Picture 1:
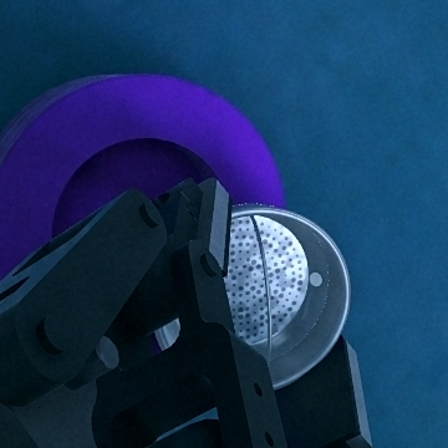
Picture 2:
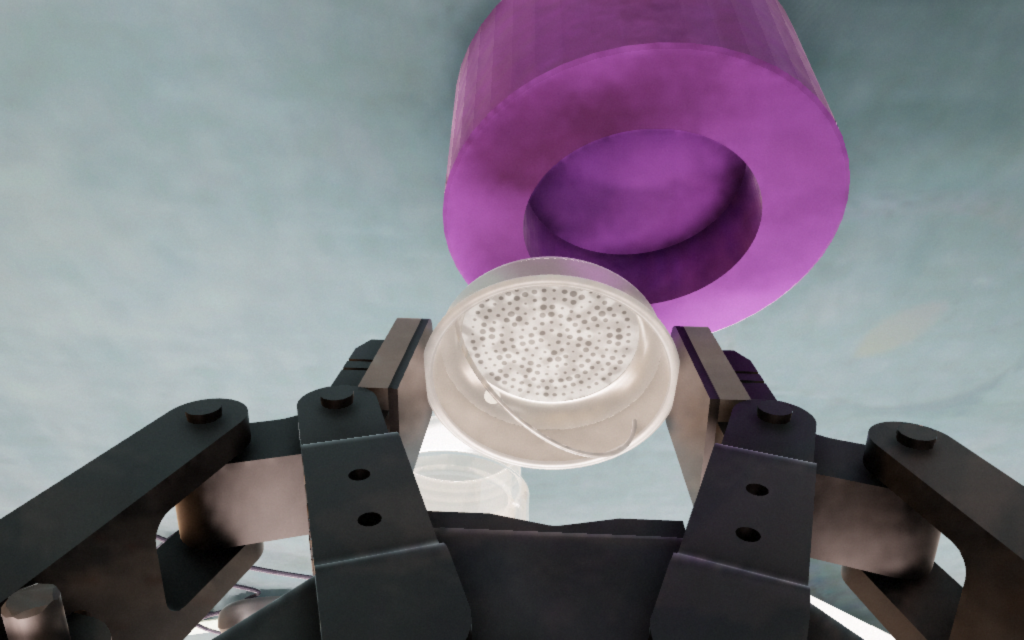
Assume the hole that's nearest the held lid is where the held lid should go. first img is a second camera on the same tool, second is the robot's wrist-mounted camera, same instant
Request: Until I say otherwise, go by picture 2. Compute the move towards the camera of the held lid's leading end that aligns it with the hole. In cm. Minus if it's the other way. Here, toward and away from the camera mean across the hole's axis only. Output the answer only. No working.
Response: 0.59
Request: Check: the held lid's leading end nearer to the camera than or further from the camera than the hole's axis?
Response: further
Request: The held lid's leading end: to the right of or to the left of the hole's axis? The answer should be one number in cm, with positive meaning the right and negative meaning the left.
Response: -2.18
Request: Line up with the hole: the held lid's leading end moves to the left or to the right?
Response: right
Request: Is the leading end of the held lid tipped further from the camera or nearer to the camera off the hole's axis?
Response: further
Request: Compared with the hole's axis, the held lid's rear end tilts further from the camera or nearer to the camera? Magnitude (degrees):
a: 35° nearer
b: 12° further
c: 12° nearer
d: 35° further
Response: c
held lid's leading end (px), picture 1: (240, 280)
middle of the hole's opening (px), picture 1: (144, 230)
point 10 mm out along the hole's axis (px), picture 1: (153, 236)
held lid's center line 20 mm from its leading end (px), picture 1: (258, 313)
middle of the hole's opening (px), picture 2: (640, 227)
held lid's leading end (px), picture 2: (550, 336)
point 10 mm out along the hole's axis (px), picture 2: (645, 258)
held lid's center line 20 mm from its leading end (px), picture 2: (549, 401)
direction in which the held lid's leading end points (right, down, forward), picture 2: [0.04, -0.61, 0.79]
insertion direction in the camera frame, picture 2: [0.01, -0.76, 0.65]
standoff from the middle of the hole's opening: 2.51 cm
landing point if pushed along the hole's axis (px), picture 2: (548, 254)
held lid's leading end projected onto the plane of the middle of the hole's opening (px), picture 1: (209, 260)
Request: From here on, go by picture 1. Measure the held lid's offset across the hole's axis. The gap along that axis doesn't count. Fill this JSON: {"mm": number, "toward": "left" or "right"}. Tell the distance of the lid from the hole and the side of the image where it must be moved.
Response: {"mm": 20.1, "toward": "left"}
